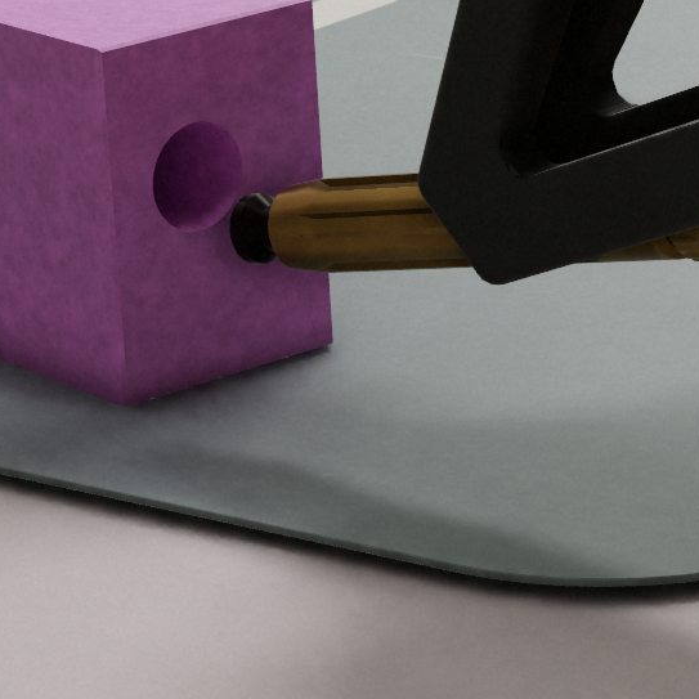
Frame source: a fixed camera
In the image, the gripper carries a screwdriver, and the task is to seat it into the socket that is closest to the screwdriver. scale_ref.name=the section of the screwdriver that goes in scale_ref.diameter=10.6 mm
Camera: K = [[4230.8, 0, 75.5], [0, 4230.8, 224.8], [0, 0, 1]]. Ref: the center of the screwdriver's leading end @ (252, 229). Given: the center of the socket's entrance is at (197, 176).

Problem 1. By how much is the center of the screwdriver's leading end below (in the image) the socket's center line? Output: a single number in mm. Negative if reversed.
3.9
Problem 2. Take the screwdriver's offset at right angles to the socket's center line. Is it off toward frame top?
No
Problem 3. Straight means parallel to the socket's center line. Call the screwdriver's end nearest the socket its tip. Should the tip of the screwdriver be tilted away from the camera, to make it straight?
Yes
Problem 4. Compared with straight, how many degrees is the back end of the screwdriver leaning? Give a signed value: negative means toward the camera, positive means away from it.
+5°
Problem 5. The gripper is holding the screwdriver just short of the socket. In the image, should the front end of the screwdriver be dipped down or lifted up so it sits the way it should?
up
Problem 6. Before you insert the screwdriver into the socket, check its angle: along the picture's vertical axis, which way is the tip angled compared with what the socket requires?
Down
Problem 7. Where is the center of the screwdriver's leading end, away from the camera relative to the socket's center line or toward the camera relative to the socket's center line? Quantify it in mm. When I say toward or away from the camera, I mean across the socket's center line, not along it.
away, 2.8 mm
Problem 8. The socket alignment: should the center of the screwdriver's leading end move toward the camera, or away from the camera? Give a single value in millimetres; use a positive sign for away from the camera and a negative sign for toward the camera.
-2.8
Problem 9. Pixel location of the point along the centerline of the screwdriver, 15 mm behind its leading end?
(350, 224)
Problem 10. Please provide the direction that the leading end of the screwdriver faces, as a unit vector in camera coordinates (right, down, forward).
[-0.69, 0.04, 0.72]
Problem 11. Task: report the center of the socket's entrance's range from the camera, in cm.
48.5 cm
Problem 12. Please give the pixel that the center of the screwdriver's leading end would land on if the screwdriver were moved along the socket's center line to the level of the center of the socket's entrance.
(205, 214)
